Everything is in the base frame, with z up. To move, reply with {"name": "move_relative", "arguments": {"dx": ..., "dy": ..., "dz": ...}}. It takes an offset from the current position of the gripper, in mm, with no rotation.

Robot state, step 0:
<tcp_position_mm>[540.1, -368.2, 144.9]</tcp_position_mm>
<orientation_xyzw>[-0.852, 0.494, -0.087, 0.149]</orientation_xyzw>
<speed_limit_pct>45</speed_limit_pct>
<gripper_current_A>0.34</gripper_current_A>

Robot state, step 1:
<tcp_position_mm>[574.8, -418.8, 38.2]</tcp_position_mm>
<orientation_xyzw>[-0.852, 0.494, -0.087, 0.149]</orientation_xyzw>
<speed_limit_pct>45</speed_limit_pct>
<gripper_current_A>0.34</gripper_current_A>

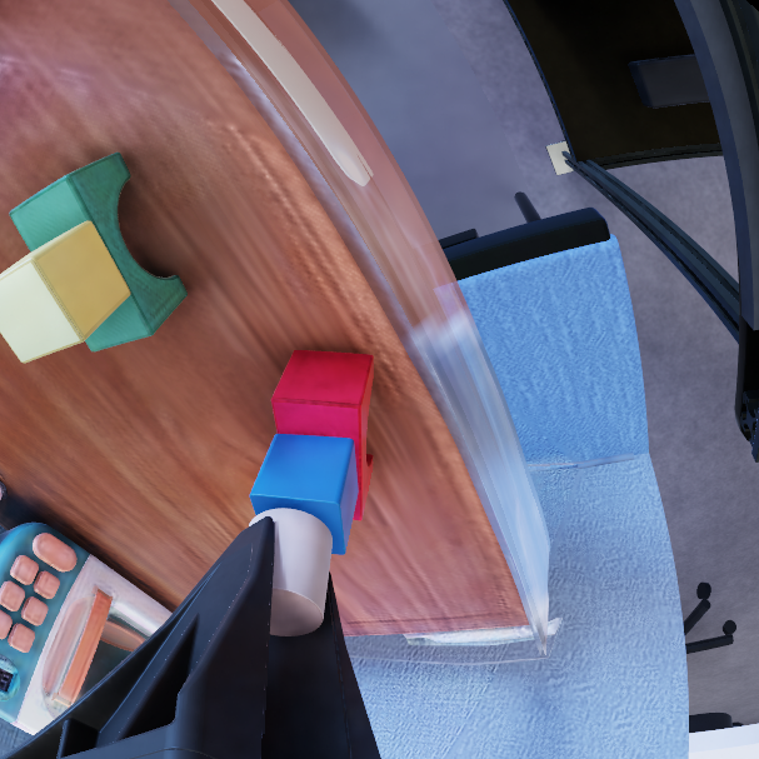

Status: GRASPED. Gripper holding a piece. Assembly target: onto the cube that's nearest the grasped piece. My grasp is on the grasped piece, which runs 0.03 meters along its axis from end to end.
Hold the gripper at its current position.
{"name": "move_relative", "arguments": {"dx": 0.0, "dy": 0.0, "dz": 0.0}}

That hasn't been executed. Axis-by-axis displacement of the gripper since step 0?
[34.7, -50.6, -106.7]

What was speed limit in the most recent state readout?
45%
